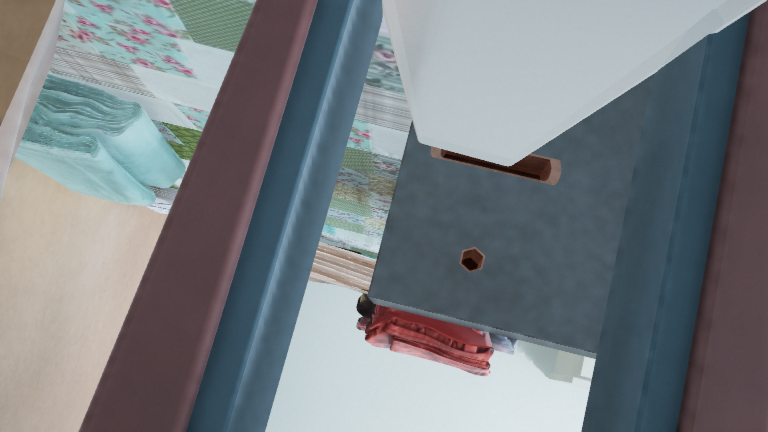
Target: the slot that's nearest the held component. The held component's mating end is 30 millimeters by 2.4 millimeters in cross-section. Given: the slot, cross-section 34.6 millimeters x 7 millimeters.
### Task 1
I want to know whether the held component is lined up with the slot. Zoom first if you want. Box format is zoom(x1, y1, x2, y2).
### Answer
zoom(280, 0, 570, 290)
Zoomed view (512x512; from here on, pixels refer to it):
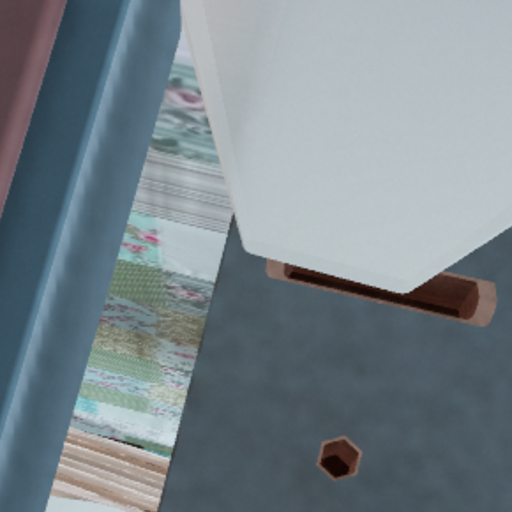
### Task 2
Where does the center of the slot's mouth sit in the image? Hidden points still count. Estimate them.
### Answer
(381, 279)
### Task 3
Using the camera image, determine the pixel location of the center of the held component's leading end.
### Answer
(326, 267)
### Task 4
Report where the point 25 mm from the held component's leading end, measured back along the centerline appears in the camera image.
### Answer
(332, 253)
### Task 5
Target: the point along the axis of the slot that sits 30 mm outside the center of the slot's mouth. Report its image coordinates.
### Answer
(399, 233)
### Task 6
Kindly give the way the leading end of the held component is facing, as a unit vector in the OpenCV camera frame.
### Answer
[0.06, 0.00, 1.00]
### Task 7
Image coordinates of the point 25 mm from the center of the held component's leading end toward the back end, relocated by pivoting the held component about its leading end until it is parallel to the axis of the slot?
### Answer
(335, 227)
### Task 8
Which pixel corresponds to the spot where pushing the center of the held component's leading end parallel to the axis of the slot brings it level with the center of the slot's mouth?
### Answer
(325, 271)
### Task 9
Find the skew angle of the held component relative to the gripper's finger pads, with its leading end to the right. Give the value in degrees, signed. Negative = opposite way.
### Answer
-1.1
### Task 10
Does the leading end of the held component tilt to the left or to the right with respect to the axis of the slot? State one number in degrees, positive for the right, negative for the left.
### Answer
1.2
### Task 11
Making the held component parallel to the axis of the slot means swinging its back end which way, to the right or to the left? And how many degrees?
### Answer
1.2° right
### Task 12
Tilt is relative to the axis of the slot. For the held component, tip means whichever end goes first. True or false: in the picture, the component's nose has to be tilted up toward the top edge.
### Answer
False
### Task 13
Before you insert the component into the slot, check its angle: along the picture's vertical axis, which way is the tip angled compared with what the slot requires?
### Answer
Up
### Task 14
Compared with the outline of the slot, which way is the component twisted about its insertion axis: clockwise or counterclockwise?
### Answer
It's twisted clockwise.
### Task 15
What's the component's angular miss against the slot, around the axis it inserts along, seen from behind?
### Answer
1.7 degrees clockwise
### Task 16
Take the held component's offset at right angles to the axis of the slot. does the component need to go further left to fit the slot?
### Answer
no
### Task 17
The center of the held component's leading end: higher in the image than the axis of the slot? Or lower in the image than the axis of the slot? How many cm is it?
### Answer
0.16 cm higher
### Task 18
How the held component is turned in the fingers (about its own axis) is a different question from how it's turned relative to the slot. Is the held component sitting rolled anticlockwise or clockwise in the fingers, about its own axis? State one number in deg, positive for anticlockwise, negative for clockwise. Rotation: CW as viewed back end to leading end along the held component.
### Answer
-1.3
